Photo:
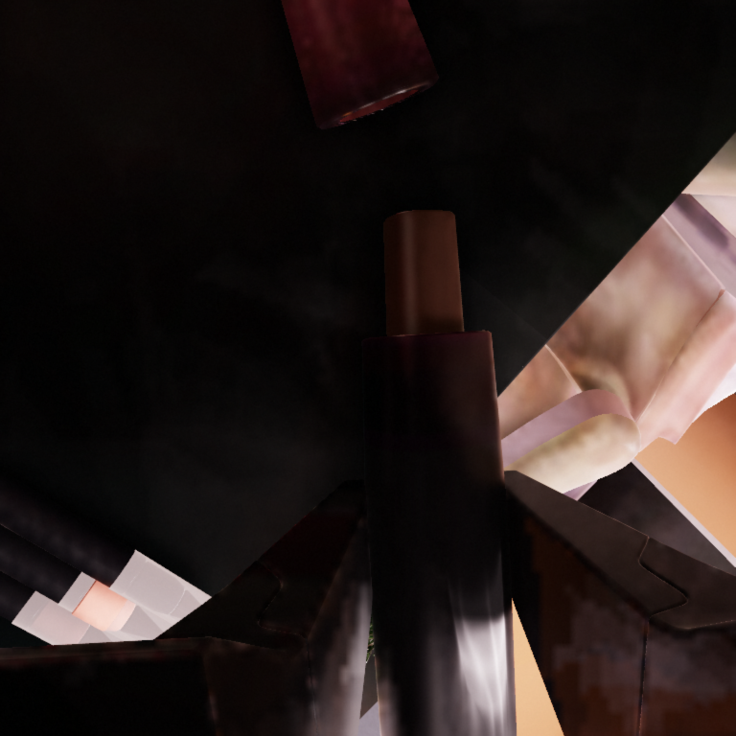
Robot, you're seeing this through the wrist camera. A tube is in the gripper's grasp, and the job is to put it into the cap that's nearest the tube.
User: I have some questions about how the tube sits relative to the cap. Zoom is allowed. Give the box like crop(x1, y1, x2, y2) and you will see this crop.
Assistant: crop(160, 20, 600, 460)
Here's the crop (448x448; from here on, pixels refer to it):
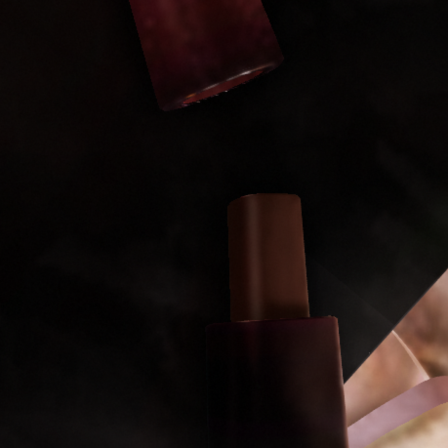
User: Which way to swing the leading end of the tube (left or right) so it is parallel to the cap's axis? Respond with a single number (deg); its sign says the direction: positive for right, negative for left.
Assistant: -15
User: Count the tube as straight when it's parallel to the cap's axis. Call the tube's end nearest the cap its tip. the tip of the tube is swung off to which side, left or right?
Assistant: right
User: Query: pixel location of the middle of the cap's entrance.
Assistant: [222, 87]
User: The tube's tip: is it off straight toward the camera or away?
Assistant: Away, by 17°.
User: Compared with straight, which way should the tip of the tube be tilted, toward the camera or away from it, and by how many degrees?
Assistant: Toward the camera, 17°
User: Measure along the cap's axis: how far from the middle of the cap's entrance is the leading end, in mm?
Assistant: 17.5 mm
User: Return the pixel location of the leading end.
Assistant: [263, 200]
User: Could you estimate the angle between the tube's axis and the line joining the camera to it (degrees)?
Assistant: 79
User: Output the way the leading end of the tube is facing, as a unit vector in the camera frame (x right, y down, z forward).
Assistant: [-0.06, -1.00, -0.04]
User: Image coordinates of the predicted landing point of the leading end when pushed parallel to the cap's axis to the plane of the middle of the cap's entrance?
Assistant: [225, 88]
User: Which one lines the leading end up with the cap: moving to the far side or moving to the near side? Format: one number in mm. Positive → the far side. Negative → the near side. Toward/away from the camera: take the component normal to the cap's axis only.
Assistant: -3.3
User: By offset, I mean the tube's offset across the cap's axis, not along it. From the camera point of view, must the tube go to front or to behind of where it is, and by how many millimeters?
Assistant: To front, 3.3 mm
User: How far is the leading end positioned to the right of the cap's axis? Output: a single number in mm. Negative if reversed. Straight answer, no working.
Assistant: +0.5
